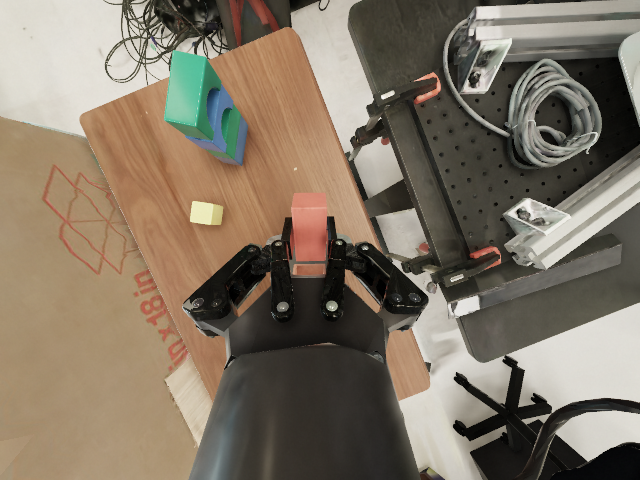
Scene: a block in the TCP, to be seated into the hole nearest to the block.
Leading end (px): [310, 251]
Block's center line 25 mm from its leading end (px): [310, 232]
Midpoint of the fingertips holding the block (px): [310, 224]
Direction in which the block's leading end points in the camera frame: [-0.01, 0.79, 0.62]
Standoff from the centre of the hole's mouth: 0.025 m
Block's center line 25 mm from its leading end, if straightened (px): [310, 232]

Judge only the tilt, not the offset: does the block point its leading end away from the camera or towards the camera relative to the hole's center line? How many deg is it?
0 degrees

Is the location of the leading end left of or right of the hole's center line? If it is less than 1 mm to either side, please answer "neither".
Right

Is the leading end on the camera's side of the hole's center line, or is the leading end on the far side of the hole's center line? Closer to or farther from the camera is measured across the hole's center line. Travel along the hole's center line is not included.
Far side

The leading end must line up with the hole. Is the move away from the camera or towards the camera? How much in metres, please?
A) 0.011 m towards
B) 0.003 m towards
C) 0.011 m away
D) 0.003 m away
A
